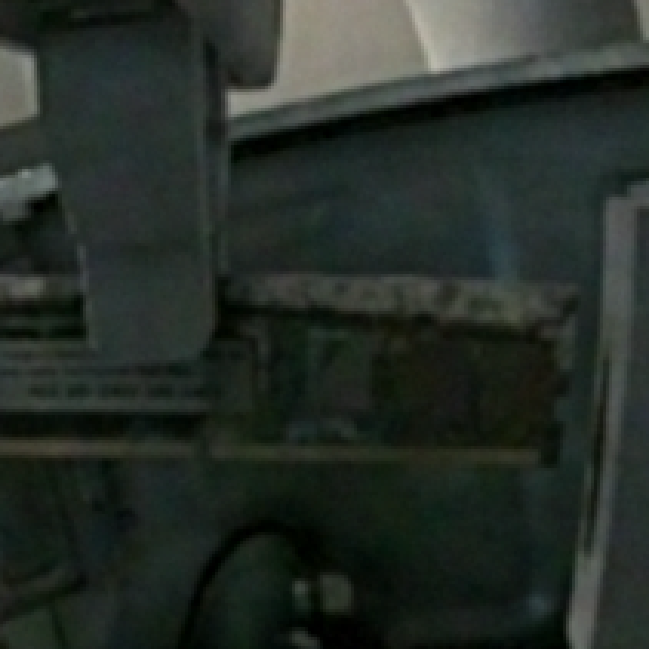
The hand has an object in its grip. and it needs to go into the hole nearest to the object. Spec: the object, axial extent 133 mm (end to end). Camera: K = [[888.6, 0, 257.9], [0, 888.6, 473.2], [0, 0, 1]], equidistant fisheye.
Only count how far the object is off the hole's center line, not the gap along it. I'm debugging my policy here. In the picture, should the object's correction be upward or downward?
Downward
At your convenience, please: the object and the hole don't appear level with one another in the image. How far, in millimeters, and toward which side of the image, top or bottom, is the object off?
Toward the top, 13.4 mm
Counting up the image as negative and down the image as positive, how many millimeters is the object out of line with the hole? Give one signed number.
-13.4 mm
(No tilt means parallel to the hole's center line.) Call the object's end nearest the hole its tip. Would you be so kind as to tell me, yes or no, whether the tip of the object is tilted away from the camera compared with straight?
Yes
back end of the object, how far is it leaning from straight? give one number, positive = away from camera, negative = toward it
-7.5°
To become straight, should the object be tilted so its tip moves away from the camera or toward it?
It should be tilted so its tip moves toward the camera.
